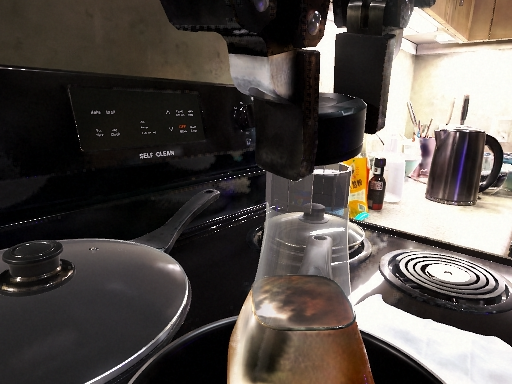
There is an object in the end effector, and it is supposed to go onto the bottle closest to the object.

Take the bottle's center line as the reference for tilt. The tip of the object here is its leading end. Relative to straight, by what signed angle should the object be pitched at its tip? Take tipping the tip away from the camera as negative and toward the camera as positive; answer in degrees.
+13°

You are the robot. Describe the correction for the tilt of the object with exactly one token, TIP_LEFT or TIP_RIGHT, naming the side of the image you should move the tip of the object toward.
TIP_LEFT
